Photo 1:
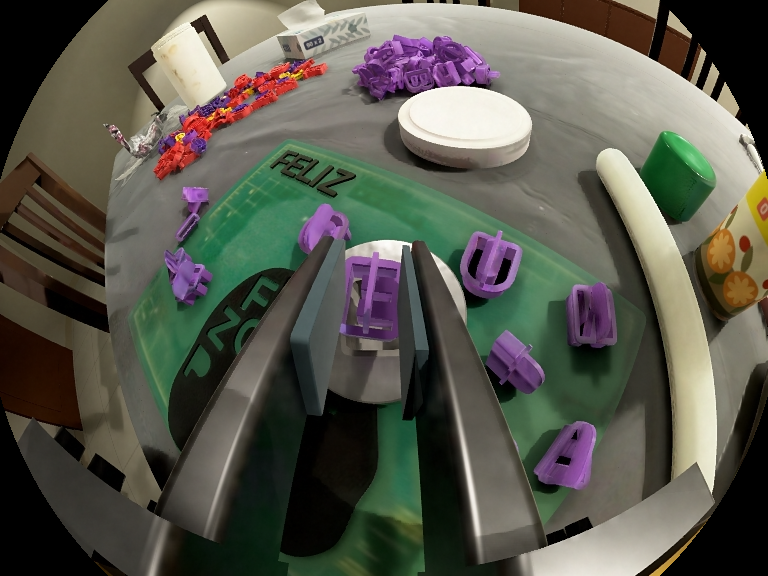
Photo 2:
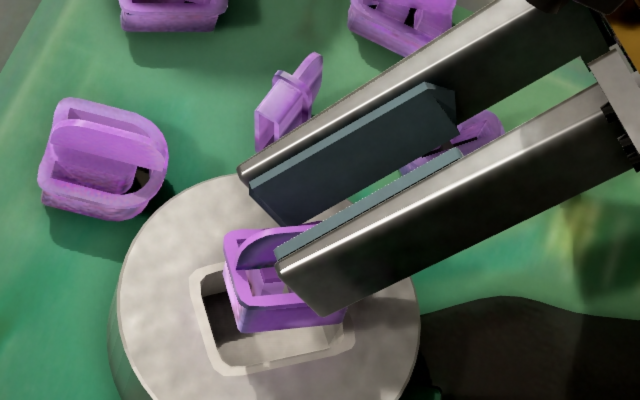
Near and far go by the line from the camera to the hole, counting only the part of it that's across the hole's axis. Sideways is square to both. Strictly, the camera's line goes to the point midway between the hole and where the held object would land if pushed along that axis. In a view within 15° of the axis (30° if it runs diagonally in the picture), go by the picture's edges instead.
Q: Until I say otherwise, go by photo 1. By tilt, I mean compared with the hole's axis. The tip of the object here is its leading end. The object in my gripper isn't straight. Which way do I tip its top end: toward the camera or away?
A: Away from the camera.
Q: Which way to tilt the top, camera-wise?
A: Away from the camera.
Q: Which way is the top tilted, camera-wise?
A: Toward the camera.
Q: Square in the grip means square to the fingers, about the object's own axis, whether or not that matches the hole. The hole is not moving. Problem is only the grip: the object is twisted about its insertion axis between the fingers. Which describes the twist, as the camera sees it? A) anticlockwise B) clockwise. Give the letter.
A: B
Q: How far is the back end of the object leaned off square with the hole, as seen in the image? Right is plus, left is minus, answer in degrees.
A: 10°
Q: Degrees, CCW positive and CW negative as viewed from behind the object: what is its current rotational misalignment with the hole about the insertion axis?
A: -5°
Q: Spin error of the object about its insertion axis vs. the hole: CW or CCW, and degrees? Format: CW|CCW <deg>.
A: CW 5
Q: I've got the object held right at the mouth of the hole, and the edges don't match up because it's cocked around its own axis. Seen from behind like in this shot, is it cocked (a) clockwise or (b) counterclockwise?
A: a
